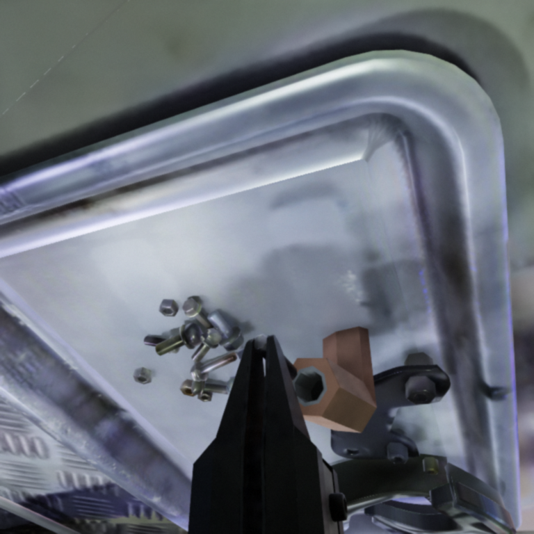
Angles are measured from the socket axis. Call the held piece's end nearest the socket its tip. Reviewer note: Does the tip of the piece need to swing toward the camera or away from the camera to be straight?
The tip needs to swing 5° away from the camera.
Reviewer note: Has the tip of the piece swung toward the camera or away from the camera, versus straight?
The tip has swung 5° toward the camera.
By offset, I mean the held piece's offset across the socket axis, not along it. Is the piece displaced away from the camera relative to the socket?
Yes
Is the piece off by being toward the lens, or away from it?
Away from the lens, 4.5 mm.
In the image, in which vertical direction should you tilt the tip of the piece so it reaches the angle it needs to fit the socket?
Up
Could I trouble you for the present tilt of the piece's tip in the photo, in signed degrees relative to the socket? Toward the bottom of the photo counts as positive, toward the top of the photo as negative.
+11°
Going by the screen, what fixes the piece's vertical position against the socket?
Bring it lower
